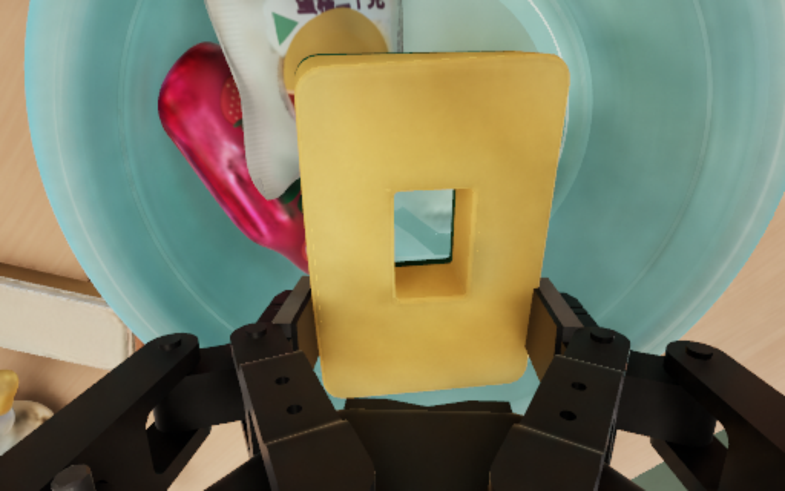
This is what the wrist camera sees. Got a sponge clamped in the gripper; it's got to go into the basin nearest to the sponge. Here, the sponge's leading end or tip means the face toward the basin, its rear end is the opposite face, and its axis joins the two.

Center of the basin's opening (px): (413, 190)
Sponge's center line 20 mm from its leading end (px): (427, 249)
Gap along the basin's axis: 0.015 m
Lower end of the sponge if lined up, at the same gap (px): (415, 208)
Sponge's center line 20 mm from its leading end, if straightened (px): (419, 249)
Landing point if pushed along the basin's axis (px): (414, 201)
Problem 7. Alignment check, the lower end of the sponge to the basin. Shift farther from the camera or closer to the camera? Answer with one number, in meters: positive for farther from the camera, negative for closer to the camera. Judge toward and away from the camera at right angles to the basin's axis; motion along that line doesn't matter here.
-0.004
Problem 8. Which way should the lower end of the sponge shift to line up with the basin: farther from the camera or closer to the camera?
Closer
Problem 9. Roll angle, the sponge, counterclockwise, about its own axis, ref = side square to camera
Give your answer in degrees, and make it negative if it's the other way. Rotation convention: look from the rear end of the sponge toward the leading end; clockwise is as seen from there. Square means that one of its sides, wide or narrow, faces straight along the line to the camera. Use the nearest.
-20
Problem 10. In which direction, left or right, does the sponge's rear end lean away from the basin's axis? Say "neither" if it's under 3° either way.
Right
